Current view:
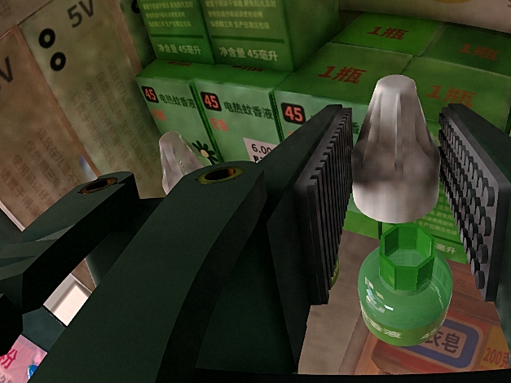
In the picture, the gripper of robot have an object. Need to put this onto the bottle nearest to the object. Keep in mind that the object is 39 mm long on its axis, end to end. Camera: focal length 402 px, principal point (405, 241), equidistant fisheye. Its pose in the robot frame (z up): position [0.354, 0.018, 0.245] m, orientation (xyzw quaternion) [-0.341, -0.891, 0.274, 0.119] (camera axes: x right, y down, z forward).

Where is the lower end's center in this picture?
(395, 193)
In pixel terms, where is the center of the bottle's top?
(407, 245)
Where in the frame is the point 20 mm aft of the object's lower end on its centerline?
(395, 141)
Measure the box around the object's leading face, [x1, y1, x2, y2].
[353, 166, 437, 224]
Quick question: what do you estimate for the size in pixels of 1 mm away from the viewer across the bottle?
2.3
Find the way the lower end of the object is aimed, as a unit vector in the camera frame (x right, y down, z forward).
[-0.02, 0.66, 0.75]
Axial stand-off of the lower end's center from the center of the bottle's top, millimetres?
26 mm
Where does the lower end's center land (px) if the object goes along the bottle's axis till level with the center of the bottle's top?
(395, 239)
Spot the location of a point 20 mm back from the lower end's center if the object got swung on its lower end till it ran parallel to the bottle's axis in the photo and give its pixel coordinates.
(396, 146)
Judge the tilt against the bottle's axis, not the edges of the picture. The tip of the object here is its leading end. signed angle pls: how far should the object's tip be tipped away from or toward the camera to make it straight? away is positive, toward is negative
+6°
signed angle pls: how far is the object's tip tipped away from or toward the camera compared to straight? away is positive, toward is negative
-6°
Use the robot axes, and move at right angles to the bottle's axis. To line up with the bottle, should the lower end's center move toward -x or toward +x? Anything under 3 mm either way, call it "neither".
neither
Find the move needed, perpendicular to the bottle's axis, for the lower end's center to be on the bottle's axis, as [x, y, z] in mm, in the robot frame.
[-1.5, 4.9, 0.0]
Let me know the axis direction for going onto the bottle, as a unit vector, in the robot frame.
[0.00, 0.00, -1.00]
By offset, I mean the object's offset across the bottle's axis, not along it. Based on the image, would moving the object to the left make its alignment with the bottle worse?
Yes
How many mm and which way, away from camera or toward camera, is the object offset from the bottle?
3 mm away from the camera.
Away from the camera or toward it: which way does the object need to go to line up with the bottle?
toward
